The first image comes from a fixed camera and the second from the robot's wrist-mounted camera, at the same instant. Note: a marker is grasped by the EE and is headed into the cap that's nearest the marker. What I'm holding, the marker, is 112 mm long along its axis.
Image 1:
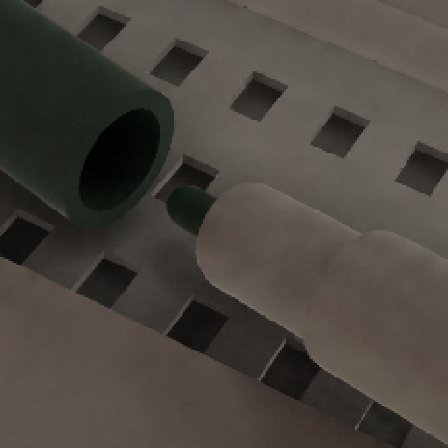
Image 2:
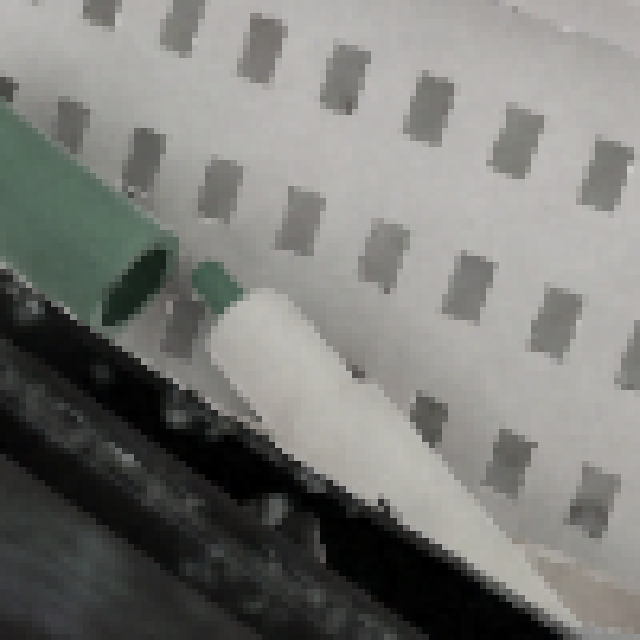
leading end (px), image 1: [176, 200]
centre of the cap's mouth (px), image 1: [120, 161]
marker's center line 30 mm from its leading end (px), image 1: [420, 335]
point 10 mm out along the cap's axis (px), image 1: [202, 218]
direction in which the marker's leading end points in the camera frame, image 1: [-0.63, -0.48, 0.61]
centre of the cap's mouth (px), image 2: [135, 287]
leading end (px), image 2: [201, 268]
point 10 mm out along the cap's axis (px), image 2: [207, 344]
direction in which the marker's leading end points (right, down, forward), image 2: [-0.59, -0.71, 0.39]
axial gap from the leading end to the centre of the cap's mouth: 3.2 mm
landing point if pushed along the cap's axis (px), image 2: [178, 250]
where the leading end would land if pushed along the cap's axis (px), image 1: [151, 182]

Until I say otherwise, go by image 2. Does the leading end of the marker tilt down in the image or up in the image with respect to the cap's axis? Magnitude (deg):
up, 11 degrees

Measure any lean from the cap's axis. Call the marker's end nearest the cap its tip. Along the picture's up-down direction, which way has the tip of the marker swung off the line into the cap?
Upward

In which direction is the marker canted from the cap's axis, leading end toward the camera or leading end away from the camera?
away

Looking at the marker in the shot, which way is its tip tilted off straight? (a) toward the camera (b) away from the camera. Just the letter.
b

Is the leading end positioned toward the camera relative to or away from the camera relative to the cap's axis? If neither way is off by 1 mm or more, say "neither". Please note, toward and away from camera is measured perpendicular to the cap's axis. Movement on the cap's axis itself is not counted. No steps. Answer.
away

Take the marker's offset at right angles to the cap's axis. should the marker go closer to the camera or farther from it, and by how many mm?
closer to the camera, 3.1 mm
